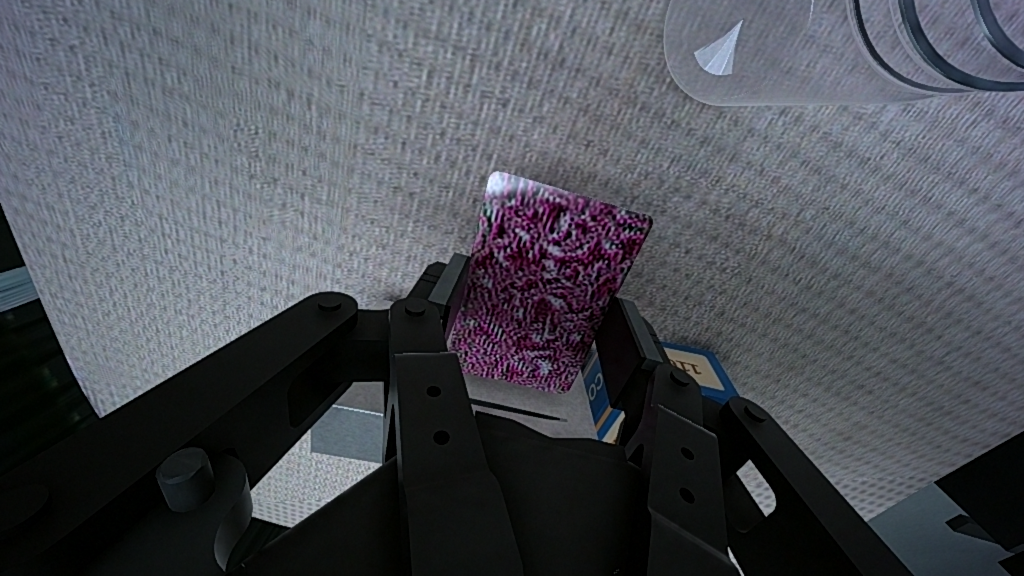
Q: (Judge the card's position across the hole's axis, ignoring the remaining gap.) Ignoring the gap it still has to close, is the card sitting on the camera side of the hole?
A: No
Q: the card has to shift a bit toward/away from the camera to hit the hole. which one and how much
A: toward, 7.8 mm
